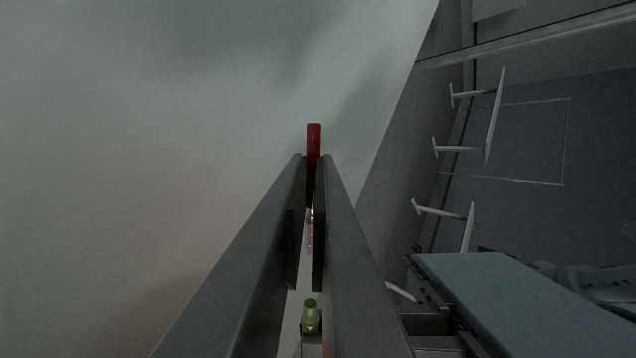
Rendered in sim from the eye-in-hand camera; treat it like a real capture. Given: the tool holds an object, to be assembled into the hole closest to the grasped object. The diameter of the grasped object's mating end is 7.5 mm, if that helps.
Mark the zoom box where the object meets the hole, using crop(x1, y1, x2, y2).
crop(280, 200, 420, 340)
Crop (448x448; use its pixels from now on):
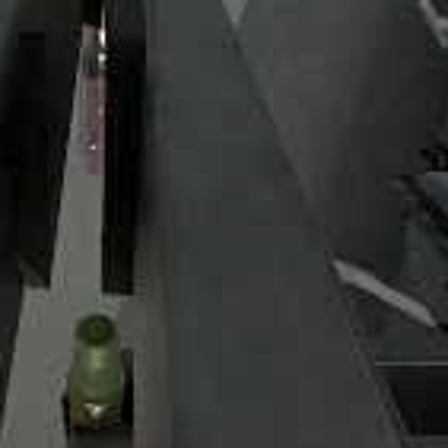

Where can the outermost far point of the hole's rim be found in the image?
[96, 314]

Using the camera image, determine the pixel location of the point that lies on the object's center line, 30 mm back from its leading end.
[101, 15]

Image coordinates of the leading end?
[98, 165]

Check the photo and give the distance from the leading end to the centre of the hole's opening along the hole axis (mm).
32.4 mm

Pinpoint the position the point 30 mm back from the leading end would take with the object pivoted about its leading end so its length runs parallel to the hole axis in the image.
[100, 5]

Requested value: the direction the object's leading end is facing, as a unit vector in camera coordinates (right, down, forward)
[-0.03, 0.95, 0.31]

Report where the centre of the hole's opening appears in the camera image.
[96, 330]

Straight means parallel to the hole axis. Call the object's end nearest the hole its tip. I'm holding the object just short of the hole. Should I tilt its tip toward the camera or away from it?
Toward the camera.

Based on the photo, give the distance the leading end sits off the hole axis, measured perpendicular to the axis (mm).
1.6 mm
